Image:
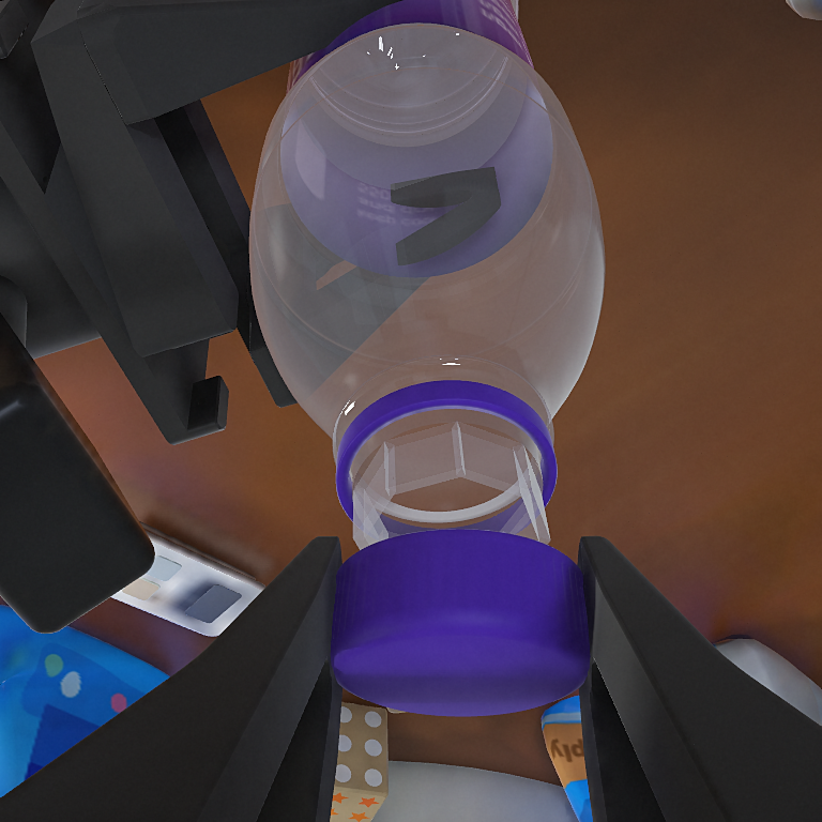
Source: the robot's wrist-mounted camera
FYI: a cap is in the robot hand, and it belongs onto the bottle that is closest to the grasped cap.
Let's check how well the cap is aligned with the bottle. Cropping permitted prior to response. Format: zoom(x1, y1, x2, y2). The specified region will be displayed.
zoom(280, 420, 610, 750)
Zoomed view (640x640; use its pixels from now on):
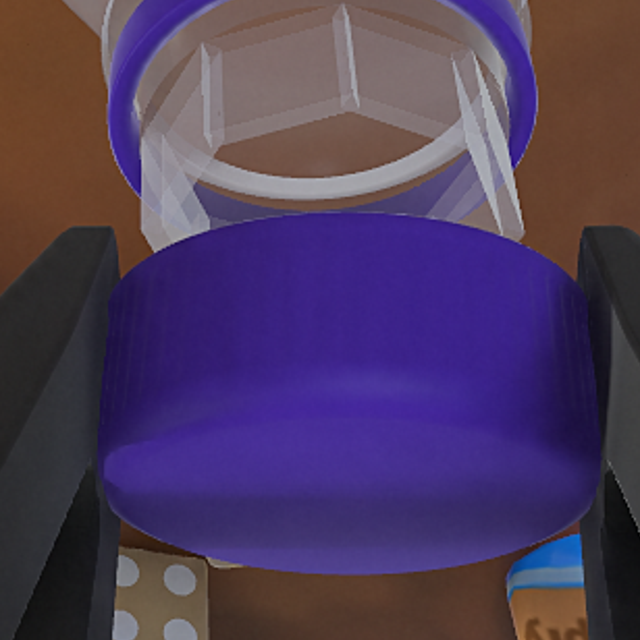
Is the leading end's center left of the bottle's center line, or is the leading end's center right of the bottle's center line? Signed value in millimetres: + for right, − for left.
0.2
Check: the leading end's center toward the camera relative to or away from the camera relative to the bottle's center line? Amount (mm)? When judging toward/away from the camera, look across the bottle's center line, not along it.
away, 1.1 mm
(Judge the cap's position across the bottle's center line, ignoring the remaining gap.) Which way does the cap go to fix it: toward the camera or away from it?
Toward the camera, 1.1 mm.
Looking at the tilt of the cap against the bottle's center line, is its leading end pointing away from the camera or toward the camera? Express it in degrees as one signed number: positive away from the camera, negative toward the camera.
-13.5
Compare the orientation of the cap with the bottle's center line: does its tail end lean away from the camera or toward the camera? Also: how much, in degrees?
away, 13.5°
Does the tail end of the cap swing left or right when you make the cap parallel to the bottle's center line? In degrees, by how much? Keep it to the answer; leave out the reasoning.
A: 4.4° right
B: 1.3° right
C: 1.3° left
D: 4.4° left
A
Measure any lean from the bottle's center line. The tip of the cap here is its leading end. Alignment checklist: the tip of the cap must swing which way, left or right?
left
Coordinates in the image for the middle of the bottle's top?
[334, 233]
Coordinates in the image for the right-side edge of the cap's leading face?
[588, 318]
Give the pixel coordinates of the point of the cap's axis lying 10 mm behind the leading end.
[347, 479]
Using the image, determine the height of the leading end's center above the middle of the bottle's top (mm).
6.3 mm
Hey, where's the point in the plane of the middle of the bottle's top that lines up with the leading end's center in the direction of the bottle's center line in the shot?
[338, 244]
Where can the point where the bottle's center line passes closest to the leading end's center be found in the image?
[341, 310]
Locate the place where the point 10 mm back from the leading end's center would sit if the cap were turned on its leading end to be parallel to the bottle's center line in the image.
[358, 460]
